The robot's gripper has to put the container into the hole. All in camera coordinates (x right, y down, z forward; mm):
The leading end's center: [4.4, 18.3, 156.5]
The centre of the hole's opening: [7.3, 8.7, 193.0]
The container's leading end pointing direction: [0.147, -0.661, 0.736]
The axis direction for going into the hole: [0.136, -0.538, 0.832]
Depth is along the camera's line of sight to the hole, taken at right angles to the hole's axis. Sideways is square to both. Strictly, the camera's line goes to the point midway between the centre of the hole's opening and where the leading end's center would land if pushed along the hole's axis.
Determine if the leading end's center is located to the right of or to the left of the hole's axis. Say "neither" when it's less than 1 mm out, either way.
neither
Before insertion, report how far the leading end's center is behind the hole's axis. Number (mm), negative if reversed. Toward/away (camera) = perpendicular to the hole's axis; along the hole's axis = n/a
-12
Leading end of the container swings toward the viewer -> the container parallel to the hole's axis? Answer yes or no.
no
